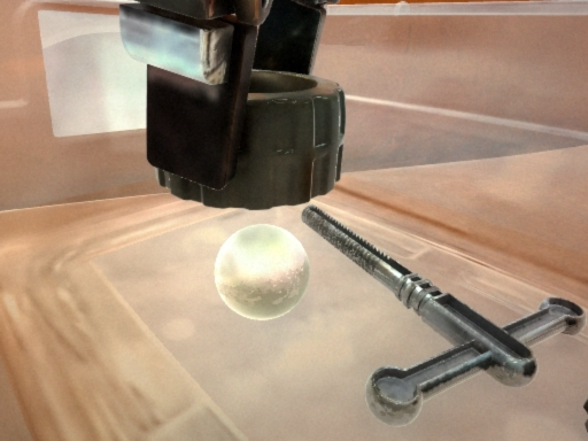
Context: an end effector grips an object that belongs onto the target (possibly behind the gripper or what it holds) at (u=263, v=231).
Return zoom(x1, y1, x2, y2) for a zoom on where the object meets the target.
zoom(130, 40, 410, 320)
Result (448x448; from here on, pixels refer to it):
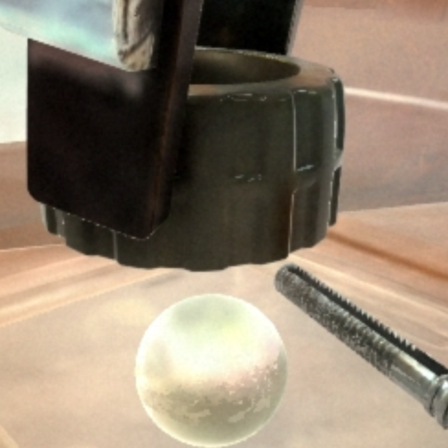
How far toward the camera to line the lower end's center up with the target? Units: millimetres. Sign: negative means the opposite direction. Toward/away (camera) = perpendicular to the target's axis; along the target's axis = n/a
1
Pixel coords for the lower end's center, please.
[193, 210]
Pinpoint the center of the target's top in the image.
[214, 305]
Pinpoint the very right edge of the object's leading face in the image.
[334, 212]
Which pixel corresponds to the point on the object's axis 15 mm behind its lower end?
[192, 140]
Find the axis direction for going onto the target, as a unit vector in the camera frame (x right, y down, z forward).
[-0.06, 0.88, 0.47]
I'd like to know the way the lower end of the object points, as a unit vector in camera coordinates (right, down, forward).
[-0.04, 0.88, 0.47]
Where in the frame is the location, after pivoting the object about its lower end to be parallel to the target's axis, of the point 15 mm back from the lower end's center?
[193, 140]
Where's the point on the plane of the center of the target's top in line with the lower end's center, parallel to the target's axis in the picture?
[192, 303]
